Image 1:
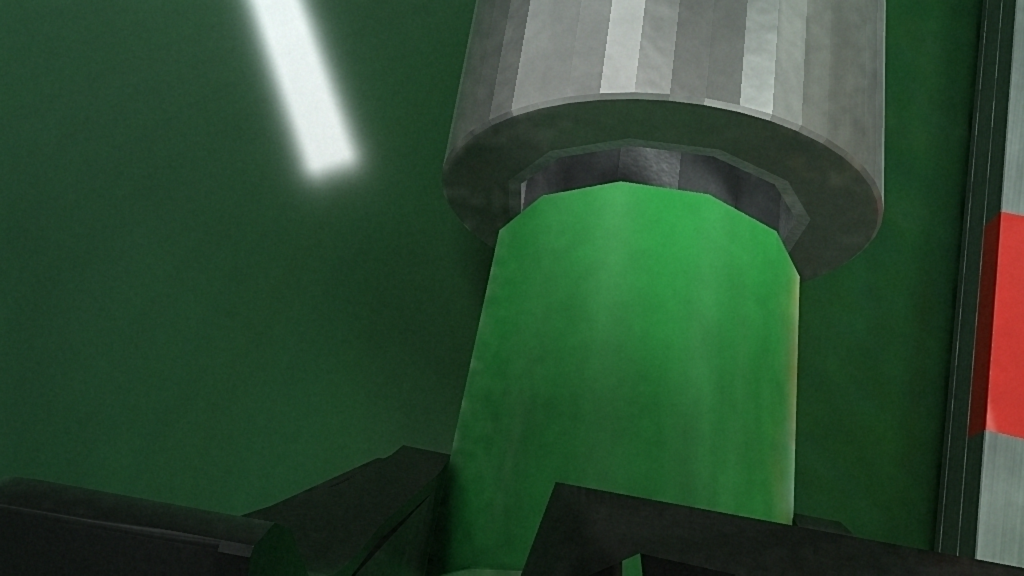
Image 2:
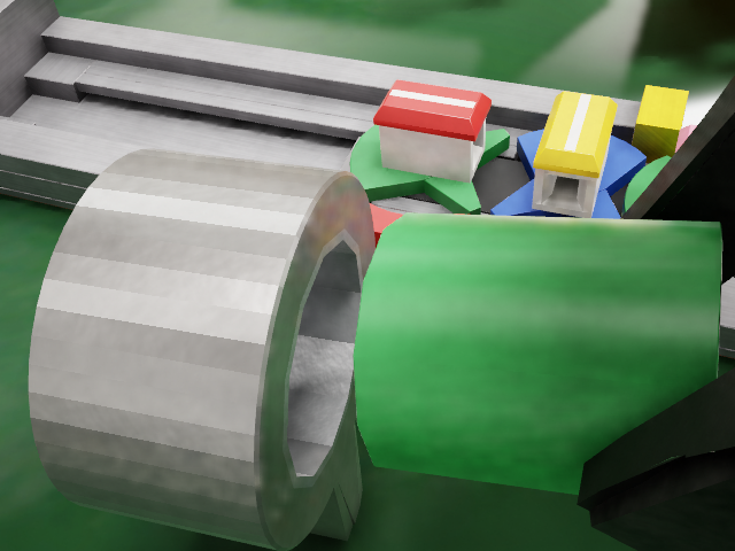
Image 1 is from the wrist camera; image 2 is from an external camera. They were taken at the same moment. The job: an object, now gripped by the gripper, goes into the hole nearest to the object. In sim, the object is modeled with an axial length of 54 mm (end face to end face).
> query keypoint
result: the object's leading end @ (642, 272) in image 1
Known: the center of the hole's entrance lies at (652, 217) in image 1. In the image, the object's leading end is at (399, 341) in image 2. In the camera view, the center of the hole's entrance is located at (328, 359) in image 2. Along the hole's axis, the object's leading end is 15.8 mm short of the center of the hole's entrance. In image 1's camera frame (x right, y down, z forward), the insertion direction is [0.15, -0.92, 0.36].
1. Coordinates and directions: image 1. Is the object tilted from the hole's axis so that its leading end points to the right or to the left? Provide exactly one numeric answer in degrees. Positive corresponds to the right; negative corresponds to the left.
1
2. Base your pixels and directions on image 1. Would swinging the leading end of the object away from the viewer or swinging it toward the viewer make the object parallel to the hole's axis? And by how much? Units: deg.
toward, 9 degrees
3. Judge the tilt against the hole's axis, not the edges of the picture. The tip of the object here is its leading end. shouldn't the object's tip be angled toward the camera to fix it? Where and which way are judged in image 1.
yes
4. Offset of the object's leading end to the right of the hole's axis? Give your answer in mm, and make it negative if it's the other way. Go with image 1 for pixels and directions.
-0.7
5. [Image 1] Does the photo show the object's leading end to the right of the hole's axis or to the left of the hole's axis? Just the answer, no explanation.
left
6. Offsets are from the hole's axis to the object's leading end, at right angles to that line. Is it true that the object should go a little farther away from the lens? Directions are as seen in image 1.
Yes
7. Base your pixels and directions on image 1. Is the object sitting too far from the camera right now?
No
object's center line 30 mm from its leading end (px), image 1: (620, 450)
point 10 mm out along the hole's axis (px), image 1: (647, 269)
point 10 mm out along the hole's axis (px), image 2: (376, 367)
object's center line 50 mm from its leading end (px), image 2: (686, 365)
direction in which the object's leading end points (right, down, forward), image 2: [-0.93, -0.05, 0.35]
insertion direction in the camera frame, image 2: [-0.96, -0.14, 0.23]
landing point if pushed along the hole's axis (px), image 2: (318, 328)
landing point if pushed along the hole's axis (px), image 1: (652, 184)
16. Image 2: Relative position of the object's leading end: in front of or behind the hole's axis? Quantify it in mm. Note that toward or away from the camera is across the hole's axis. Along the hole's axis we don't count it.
in front, 10.7 mm
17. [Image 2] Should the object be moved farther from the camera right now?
Yes
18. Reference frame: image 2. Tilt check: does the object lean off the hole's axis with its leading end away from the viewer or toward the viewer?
away
